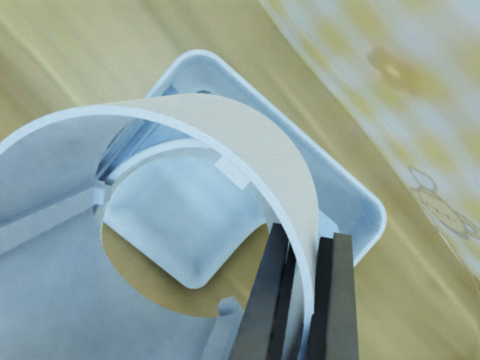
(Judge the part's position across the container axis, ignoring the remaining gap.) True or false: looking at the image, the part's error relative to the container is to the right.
False
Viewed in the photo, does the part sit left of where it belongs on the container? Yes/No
Yes
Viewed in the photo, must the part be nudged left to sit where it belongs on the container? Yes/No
No
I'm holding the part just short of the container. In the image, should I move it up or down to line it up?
down
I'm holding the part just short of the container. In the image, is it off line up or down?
up
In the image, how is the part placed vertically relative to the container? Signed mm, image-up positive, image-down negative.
+14.5 mm
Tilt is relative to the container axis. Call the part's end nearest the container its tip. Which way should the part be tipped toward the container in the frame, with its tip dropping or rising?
dropping
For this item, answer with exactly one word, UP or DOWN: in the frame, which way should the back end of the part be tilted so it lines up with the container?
UP
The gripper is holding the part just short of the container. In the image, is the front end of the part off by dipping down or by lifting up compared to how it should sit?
up
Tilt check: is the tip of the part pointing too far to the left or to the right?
right
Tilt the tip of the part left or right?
Left
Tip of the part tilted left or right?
Right
